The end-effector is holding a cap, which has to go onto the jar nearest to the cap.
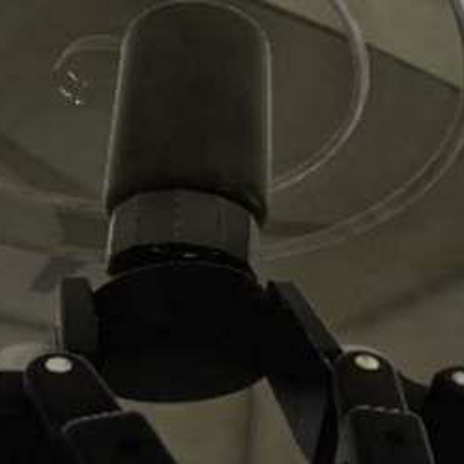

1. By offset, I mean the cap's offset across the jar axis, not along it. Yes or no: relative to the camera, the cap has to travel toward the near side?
No

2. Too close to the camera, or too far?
Too close.

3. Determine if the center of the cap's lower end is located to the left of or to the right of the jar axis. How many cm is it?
0.05 cm left

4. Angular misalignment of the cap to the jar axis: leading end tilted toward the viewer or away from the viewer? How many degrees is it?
6 degrees away

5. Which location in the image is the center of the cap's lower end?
x=176, y=305

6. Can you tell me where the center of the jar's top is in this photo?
x=180, y=275

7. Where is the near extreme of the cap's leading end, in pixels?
x=178, y=258

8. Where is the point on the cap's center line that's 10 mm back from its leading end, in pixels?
x=179, y=344

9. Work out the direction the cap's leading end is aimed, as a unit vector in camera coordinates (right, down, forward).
[0.00, -0.90, 0.43]

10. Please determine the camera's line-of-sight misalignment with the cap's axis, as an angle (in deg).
63

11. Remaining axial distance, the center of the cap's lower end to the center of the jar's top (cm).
0.92 cm

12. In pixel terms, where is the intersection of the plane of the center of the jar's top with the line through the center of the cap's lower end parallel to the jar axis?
x=179, y=269
